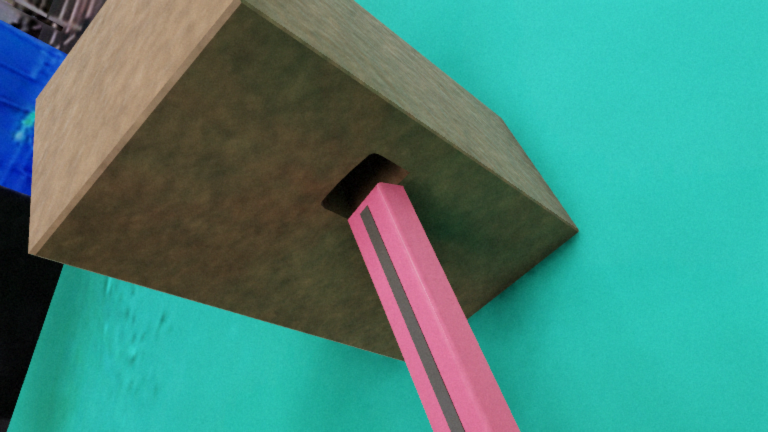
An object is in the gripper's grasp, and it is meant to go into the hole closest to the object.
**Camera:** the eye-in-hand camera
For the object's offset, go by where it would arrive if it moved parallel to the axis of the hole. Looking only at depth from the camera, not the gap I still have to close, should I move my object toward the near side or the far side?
Toward the near side.
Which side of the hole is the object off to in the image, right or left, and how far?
Right, 1 mm
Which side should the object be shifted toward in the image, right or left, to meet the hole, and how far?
Left, 1 mm
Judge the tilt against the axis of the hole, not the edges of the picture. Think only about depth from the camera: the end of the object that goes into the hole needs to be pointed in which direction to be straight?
Away from the camera
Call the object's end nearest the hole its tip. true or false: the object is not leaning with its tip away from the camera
true
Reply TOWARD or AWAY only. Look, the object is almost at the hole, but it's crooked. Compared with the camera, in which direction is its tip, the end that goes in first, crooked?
TOWARD
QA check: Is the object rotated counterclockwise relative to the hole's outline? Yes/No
Yes
